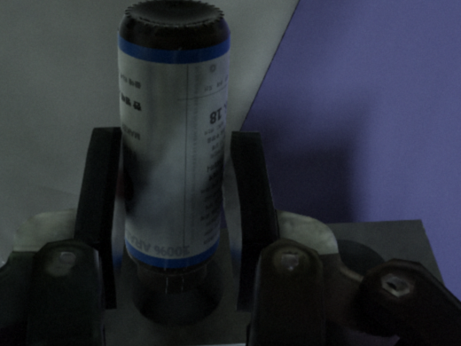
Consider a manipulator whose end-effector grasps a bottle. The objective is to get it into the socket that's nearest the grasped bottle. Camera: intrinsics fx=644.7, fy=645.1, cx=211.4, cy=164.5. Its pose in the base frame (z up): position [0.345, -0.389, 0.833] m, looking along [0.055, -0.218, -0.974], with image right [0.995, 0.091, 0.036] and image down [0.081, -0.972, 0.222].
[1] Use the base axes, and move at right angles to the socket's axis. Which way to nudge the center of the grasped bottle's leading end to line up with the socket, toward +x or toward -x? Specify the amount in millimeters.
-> +x, 1.4 mm

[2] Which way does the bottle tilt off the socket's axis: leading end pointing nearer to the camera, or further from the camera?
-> nearer

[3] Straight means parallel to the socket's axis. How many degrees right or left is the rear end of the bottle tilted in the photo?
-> 4.4° right.

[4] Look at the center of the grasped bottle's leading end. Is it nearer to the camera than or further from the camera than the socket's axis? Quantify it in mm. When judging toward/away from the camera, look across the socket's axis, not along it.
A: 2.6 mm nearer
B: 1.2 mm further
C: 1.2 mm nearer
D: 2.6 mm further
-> D

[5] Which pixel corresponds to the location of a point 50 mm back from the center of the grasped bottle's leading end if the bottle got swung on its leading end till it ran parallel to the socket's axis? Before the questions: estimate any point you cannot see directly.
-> [159, 131]

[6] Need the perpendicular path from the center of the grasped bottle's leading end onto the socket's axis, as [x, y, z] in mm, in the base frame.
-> [1.4, -1.2, 2.1]

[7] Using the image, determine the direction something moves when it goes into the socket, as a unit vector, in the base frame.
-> [0.10, -0.84, -0.54]

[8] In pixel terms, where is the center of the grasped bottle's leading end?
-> [172, 270]

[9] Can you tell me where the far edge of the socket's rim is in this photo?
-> [174, 247]

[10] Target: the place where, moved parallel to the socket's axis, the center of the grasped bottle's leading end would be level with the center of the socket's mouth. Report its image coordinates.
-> [172, 276]
